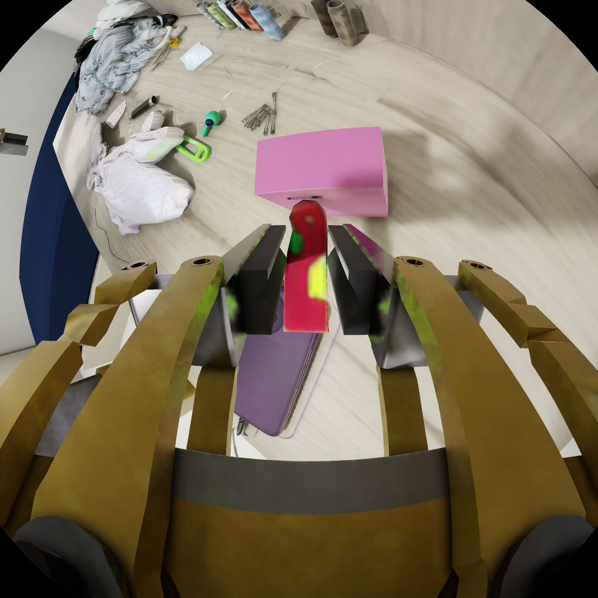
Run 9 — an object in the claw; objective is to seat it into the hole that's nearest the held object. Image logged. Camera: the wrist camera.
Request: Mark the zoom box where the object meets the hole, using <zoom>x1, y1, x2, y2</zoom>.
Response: <zoom>240, 170, 440, 370</zoom>
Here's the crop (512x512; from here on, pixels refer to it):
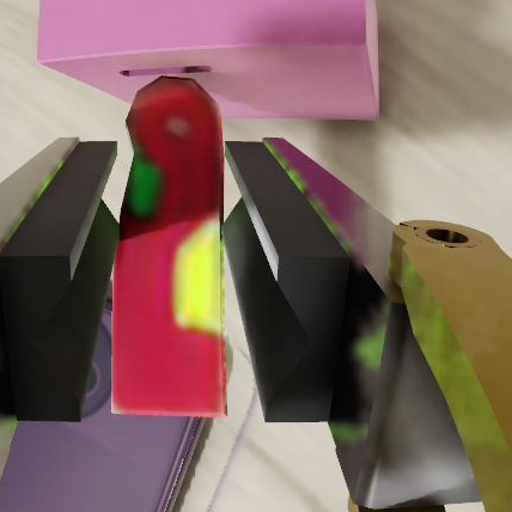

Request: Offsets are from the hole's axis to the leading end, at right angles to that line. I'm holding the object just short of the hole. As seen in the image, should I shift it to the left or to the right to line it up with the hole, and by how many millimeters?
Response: To the left, 1.9 mm

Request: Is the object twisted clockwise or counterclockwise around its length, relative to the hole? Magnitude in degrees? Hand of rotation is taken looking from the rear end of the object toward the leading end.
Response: 18° clockwise

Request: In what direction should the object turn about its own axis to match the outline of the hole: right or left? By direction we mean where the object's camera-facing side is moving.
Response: Left

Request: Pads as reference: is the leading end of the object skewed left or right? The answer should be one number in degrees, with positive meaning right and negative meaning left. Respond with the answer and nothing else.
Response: 0
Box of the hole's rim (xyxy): [120, 65, 212, 76]
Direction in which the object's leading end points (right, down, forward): [0.01, -1.00, -0.01]

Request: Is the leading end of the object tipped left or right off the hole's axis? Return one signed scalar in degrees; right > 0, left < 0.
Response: -1
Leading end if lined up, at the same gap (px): (165, 81)
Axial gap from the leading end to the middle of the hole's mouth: 0.0025 m
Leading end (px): (174, 77)

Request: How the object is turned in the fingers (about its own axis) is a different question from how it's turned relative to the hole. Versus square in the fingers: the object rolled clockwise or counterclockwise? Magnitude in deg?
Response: 1° counterclockwise

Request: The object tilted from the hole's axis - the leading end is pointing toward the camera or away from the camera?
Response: Away

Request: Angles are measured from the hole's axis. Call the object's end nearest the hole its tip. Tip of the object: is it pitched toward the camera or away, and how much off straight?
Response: Away, 8°
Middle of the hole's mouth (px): (165, 70)
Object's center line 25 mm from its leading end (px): (173, 190)

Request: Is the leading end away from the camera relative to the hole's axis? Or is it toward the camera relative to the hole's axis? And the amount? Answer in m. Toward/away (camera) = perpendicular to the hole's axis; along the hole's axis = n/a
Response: 0.0042 m toward

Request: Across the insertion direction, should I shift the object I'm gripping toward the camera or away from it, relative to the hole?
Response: I should shift it away from the camera.
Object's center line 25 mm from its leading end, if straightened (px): (171, 192)
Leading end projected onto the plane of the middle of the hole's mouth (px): (174, 66)
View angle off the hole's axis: 76°
